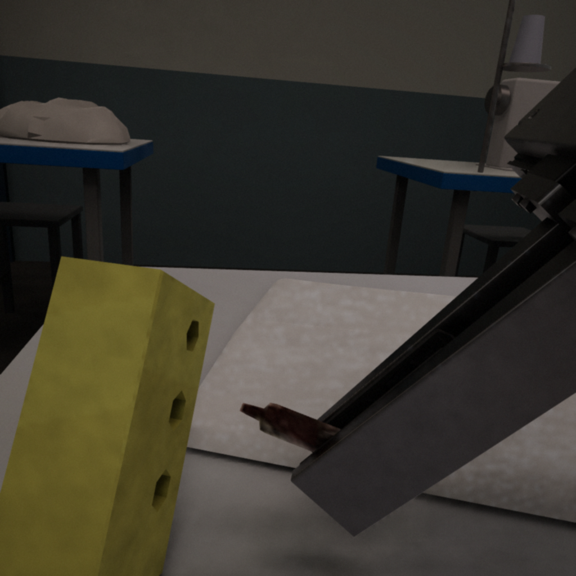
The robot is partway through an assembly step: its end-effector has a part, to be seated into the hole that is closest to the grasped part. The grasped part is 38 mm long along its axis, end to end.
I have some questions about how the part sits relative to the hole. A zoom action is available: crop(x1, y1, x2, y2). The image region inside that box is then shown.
crop(100, 250, 350, 500)
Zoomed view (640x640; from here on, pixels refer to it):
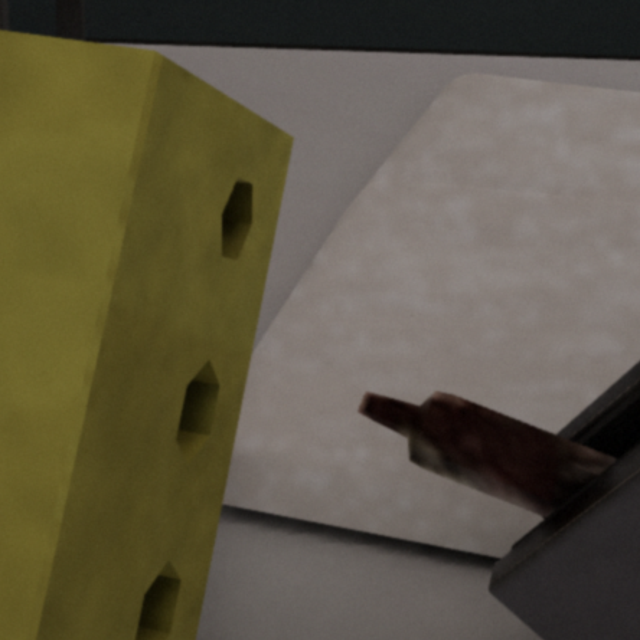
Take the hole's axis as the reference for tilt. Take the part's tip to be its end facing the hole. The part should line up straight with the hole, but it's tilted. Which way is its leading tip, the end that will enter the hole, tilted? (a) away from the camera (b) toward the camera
b
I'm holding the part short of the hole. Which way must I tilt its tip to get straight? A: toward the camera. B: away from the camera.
B
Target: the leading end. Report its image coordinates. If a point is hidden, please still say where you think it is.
(361, 401)
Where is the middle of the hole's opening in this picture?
(198, 411)
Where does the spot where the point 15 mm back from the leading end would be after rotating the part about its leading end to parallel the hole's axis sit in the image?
(498, 426)
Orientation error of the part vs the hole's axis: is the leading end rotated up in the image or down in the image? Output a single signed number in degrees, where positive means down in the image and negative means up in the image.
-11
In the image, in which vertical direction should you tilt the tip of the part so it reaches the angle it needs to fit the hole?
Down
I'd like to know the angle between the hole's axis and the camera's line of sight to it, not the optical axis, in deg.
70°
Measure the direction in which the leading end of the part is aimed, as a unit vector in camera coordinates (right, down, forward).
[-0.93, -0.35, 0.05]
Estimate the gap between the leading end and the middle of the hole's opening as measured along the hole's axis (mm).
16.8 mm
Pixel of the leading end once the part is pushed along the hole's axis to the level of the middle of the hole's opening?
(214, 375)
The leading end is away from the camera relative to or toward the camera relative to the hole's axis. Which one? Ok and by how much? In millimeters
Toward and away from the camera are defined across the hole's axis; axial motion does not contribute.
Away, 2.5 mm
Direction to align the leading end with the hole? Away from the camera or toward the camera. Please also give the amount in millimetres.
Toward, 2.5 mm
